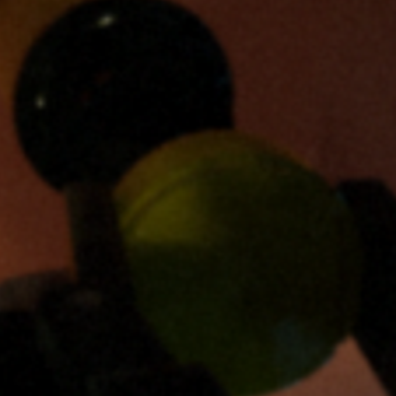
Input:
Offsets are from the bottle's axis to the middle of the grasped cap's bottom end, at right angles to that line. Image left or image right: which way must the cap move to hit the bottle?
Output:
Image left
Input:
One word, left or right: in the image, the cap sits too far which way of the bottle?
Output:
right
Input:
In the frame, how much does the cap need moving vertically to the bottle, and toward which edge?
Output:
7 mm, toward the top edge
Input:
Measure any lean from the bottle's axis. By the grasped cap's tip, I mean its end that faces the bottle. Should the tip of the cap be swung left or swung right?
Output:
It should be swung left.
